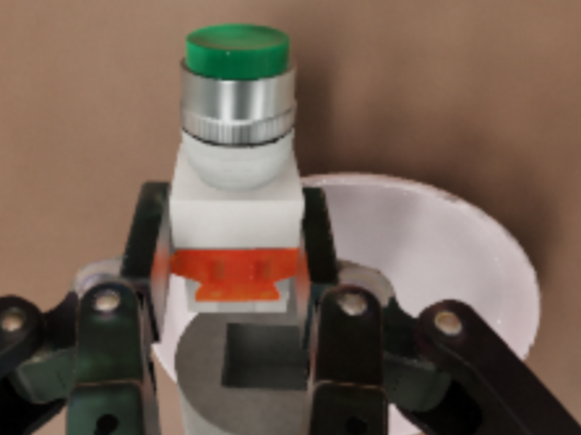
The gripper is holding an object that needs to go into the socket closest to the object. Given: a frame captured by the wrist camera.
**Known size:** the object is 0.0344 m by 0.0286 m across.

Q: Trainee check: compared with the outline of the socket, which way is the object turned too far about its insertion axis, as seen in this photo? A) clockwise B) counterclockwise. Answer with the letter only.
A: B
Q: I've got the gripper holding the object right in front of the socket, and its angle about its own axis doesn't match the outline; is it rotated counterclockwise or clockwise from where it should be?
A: It's rotated 4.7° counterclockwise from where it should be.
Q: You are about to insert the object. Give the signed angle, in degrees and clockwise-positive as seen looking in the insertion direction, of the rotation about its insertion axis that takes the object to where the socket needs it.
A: +4.7°
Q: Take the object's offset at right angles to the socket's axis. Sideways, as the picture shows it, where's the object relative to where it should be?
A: Too far left
